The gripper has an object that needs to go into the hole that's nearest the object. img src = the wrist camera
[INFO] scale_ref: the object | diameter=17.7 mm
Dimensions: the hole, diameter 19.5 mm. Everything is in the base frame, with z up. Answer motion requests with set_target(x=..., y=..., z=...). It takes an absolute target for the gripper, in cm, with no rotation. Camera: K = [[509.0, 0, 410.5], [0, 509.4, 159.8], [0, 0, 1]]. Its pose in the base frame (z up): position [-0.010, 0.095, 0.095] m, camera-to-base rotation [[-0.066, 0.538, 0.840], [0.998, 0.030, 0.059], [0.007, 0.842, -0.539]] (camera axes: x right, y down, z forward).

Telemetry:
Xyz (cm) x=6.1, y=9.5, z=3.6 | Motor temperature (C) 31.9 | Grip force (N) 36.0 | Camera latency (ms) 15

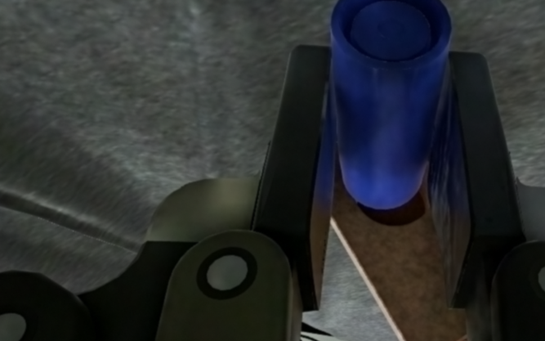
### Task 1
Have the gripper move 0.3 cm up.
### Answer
set_target(x=6.1, y=9.5, z=3.9)
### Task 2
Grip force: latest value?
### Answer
36.0 N
